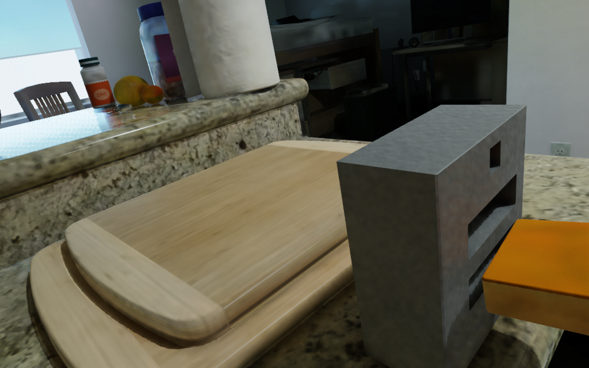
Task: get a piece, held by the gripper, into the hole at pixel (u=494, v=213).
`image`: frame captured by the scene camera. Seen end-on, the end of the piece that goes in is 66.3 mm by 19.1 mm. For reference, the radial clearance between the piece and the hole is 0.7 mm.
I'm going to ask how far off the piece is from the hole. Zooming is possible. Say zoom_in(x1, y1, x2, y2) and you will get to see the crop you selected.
zoom_in(319, 98, 589, 368)
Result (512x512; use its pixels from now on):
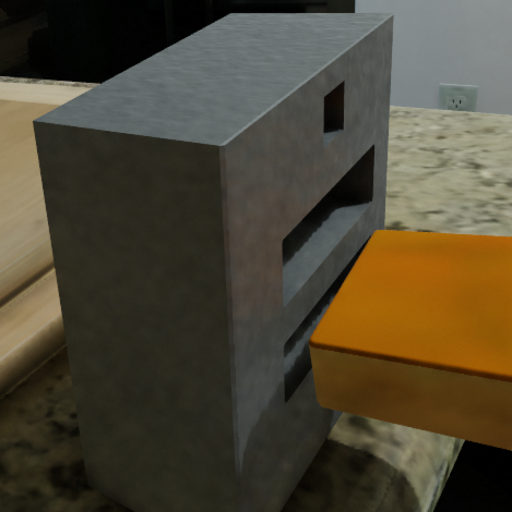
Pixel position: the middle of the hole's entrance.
[332, 219]
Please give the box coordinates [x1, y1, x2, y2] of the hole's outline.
[282, 143, 374, 309]
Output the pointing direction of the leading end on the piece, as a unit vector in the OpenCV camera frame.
[-0.71, 0.00, 0.70]
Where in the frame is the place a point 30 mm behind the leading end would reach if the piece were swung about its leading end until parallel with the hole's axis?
[478, 344]
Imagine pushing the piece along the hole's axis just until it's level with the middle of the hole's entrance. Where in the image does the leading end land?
[314, 300]
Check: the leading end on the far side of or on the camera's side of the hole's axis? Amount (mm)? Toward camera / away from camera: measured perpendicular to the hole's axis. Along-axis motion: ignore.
Camera's side, 0.5 mm
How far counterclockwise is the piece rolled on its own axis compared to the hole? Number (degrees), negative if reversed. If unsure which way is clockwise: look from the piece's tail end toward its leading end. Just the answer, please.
-2
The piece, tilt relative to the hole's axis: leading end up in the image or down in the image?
Down
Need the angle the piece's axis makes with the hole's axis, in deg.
9°
